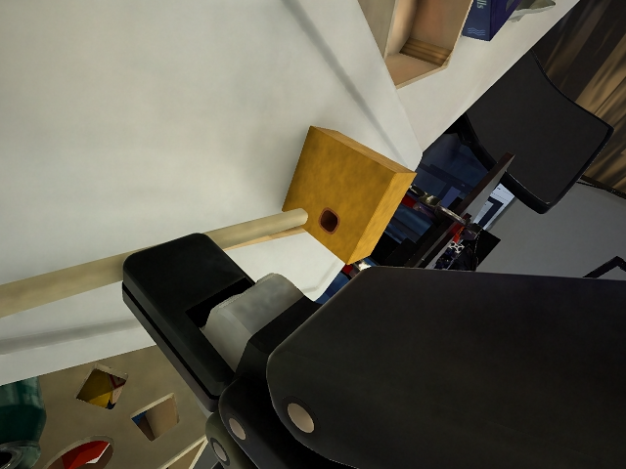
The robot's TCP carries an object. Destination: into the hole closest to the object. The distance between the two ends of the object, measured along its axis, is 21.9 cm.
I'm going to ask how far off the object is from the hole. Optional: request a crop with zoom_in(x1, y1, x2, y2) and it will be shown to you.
zoom_in(260, 120, 420, 280)
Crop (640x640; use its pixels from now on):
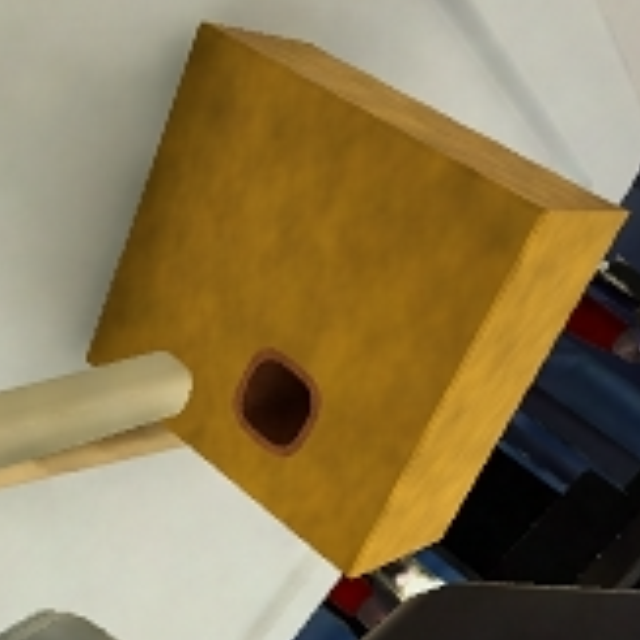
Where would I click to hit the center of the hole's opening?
(275, 403)
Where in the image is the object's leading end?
(169, 382)
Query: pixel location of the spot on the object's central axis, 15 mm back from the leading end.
(65, 411)
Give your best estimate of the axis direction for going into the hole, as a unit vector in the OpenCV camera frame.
[0.65, -0.16, 0.74]
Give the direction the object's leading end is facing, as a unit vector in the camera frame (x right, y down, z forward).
[0.64, -0.24, 0.73]
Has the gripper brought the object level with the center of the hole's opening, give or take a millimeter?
no
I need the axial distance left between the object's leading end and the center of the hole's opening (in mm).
29.1 mm
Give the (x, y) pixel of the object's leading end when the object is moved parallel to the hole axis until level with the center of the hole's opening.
(326, 356)
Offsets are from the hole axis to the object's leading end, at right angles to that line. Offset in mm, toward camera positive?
9.3 mm
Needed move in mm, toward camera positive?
-9.3 mm
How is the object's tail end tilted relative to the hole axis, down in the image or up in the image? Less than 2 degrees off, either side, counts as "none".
down
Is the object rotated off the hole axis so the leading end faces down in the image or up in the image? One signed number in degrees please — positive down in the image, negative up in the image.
-4
